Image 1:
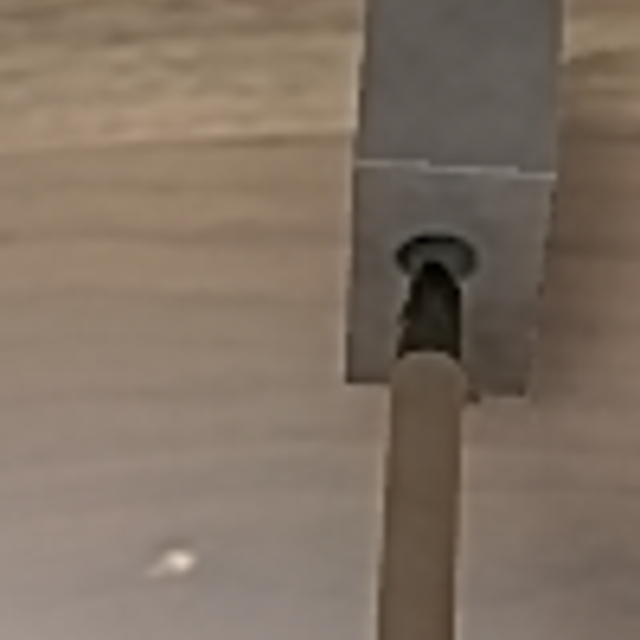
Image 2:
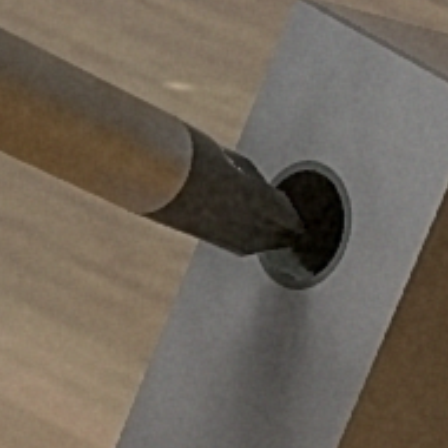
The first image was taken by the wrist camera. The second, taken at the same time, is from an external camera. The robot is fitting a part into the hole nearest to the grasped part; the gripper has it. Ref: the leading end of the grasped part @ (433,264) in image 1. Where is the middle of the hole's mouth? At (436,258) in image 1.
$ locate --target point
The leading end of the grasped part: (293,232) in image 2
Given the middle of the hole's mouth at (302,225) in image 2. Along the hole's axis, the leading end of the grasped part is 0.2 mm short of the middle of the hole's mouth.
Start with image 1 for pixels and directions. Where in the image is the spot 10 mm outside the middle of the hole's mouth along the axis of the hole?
(431,351)
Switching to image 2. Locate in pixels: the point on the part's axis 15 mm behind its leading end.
(138,158)
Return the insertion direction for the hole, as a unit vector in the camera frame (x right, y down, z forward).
[0.65, 0.02, 0.76]
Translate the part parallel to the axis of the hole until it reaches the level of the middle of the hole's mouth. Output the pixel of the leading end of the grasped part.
(296,232)
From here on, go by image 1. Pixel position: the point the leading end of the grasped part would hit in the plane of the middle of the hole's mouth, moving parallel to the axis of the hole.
(433,262)
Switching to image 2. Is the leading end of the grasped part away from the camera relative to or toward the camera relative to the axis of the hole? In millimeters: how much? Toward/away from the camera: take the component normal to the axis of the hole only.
0 mm
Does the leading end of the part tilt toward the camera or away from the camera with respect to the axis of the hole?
away
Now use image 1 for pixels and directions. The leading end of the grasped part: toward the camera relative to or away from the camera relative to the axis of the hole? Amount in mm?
away, 1 mm
